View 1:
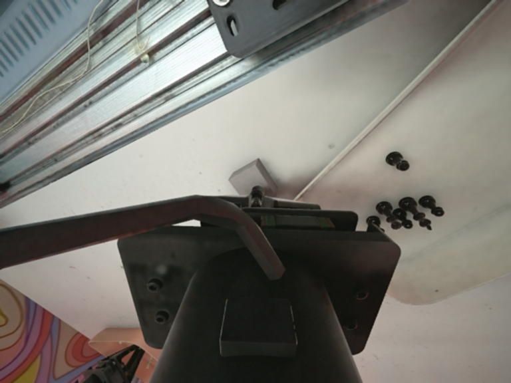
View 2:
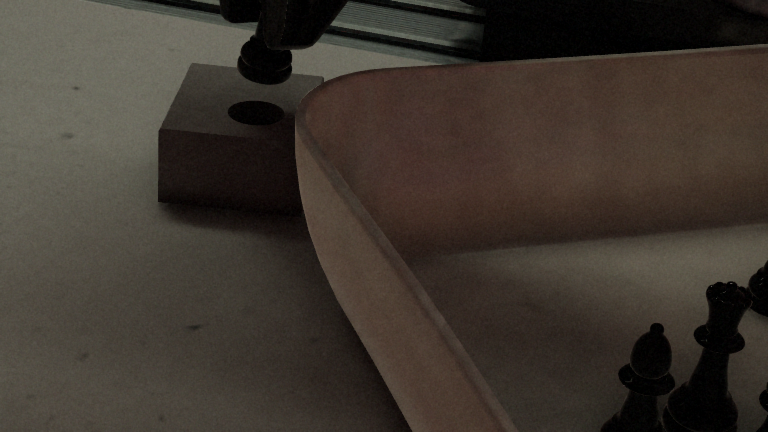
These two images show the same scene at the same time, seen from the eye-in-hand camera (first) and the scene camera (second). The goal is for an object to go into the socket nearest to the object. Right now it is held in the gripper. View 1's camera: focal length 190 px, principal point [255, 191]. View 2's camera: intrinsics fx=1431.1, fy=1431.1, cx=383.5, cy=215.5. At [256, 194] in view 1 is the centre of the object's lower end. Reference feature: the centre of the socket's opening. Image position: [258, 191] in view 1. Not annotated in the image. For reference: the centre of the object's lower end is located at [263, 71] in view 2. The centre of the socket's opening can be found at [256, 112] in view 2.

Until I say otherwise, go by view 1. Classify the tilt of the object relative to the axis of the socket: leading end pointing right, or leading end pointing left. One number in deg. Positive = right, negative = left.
-8

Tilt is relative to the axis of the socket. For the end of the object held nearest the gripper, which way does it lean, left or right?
right

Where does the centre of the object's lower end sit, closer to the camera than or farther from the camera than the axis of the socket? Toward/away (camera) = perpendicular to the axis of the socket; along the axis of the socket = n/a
Closer
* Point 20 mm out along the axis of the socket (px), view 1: [254, 202]
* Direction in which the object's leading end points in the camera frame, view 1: [0.04, -0.51, 0.86]
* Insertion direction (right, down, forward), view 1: [0.17, -0.50, 0.85]
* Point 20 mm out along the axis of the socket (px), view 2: [259, 33]
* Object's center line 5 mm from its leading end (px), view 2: [266, 53]
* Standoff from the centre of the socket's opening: 10 mm
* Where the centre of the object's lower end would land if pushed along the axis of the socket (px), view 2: [262, 110]
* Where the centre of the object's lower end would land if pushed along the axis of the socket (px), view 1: [258, 189]

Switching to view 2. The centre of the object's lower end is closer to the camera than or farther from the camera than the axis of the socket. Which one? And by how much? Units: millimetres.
Farther, 2 mm

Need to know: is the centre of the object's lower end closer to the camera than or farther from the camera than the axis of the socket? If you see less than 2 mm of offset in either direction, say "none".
none
